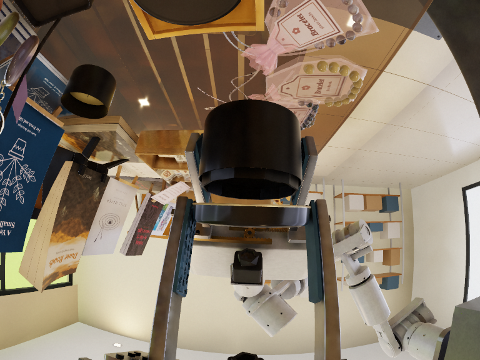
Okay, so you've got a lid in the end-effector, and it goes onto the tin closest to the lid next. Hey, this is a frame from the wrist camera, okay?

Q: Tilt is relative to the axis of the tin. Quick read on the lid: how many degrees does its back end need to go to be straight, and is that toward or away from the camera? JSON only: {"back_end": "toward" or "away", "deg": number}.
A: {"back_end": "toward", "deg": 8}
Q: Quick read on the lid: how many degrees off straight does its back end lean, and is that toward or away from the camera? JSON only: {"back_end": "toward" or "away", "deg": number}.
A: {"back_end": "away", "deg": 8}
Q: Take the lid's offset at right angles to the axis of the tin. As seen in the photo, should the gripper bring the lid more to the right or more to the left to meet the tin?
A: It should bring it more to the left.
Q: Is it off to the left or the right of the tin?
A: right
